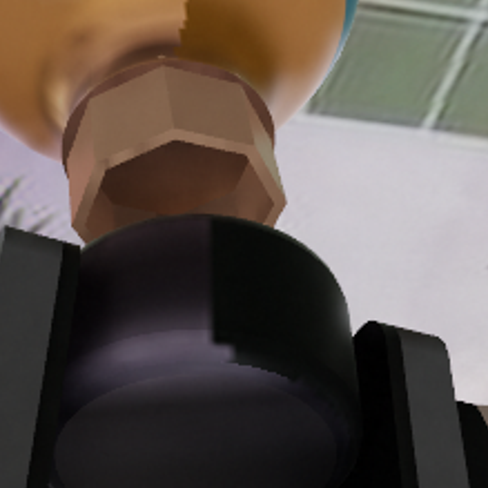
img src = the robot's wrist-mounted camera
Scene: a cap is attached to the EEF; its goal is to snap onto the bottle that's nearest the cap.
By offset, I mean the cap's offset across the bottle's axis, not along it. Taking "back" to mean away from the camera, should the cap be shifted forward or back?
back
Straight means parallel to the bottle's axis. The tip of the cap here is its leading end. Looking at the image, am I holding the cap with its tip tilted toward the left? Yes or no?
No
